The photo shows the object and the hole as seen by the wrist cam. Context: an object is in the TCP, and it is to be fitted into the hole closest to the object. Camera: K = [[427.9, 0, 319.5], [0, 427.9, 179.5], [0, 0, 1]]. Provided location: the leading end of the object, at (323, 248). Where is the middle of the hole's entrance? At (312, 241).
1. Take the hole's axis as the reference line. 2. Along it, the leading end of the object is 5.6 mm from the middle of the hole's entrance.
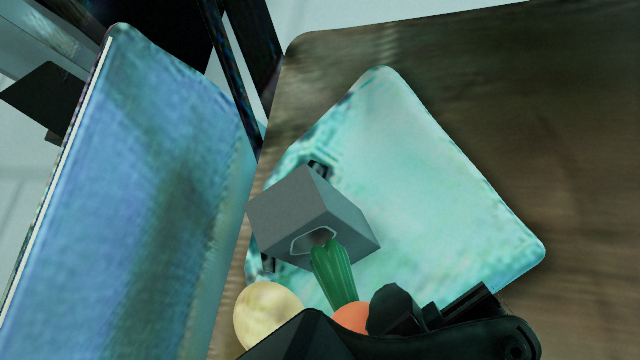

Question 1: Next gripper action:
Tilt the object's tail end 10° away from the viewer, pivoting on its leading end. Shift the object 3 mm to the left. Then push it straight in.
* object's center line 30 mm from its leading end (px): (349, 306)
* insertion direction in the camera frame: [-0.37, -0.76, 0.53]
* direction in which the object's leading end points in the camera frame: [-0.33, -0.67, 0.67]
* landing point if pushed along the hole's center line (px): (319, 238)
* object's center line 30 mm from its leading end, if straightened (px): (351, 310)
